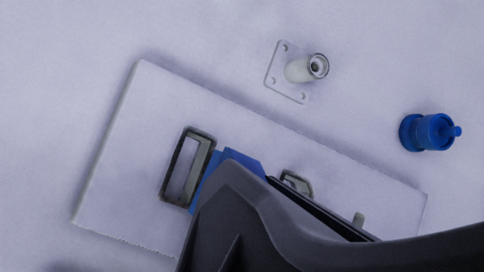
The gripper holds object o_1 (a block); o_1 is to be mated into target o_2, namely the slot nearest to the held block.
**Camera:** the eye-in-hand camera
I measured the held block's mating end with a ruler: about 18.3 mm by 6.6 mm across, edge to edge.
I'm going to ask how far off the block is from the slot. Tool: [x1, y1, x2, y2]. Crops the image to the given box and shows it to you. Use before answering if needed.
[100, 90, 280, 270]
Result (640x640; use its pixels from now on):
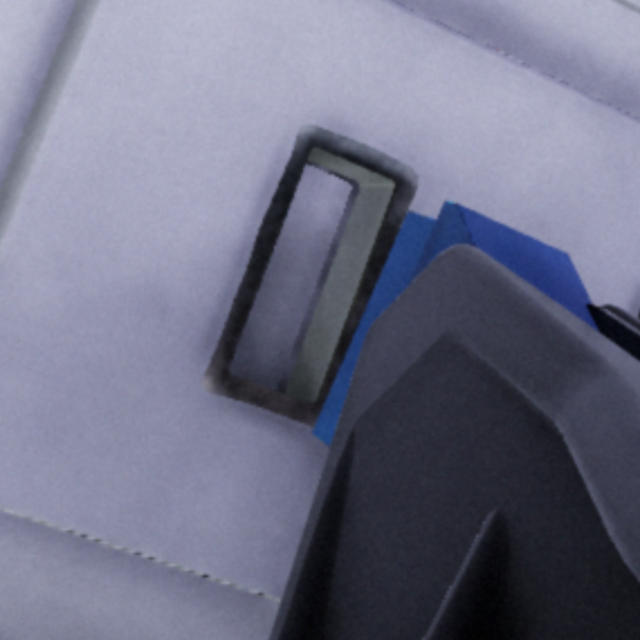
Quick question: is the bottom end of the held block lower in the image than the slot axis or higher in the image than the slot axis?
lower
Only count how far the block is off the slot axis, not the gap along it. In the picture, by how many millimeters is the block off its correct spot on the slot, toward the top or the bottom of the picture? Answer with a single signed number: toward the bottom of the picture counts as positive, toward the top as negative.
+4.3 mm
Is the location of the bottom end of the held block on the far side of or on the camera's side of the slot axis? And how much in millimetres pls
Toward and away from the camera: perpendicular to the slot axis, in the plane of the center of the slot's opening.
1.2 mm to the far side
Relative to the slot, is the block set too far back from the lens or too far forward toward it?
Too far back from the lens, 1.2 mm.
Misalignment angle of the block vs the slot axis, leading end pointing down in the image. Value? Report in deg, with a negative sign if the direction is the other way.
-7
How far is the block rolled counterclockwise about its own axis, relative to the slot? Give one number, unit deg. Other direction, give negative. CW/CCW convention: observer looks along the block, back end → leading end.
-1
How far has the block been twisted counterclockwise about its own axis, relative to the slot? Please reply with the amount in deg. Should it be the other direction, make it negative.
-1
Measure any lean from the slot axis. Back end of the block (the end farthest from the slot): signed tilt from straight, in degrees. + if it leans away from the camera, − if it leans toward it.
-3°
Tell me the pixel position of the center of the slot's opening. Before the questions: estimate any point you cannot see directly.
(315, 275)
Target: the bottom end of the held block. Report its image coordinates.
(397, 337)
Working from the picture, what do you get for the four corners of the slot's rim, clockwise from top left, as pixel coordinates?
(312, 142), (400, 180), (318, 408), (226, 373)
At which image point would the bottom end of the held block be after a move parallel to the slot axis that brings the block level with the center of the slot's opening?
(323, 327)
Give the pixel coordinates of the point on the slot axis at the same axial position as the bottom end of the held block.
(388, 279)
